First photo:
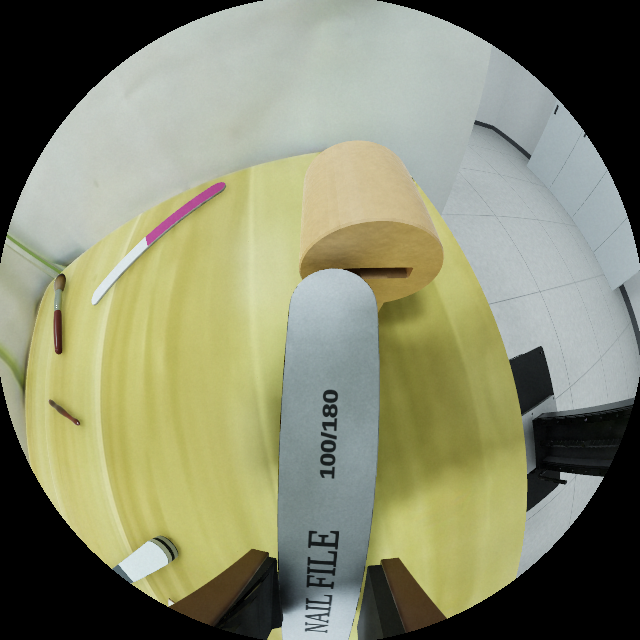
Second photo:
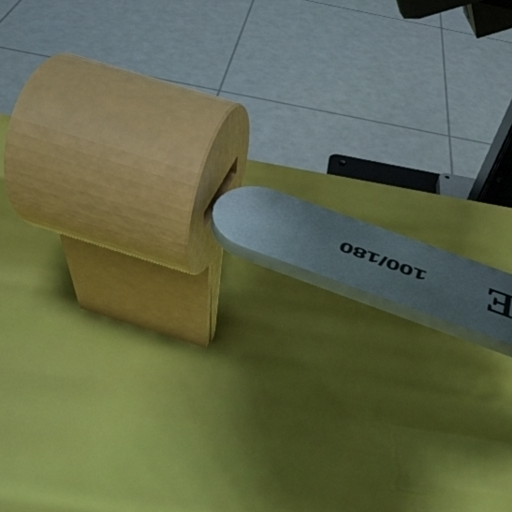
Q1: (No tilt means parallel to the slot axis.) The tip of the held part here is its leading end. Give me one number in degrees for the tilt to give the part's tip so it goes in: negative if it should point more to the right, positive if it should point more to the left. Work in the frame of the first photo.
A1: +3°
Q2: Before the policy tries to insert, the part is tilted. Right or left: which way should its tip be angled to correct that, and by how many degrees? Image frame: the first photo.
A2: Left, 3 degrees
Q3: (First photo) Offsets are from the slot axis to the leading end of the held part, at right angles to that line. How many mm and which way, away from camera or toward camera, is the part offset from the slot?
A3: 6.1 mm toward the camera.
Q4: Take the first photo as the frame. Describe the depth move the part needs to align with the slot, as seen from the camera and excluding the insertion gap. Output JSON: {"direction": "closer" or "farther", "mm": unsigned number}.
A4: {"direction": "farther", "mm": 6.1}
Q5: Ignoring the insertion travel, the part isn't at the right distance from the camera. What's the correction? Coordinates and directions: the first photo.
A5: Move it farther from the camera.
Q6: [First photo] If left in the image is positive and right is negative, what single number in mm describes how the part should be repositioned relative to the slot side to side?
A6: -9.9 mm
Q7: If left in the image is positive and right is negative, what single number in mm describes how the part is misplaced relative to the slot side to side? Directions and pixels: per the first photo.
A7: +9.9 mm
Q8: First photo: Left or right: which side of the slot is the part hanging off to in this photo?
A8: left
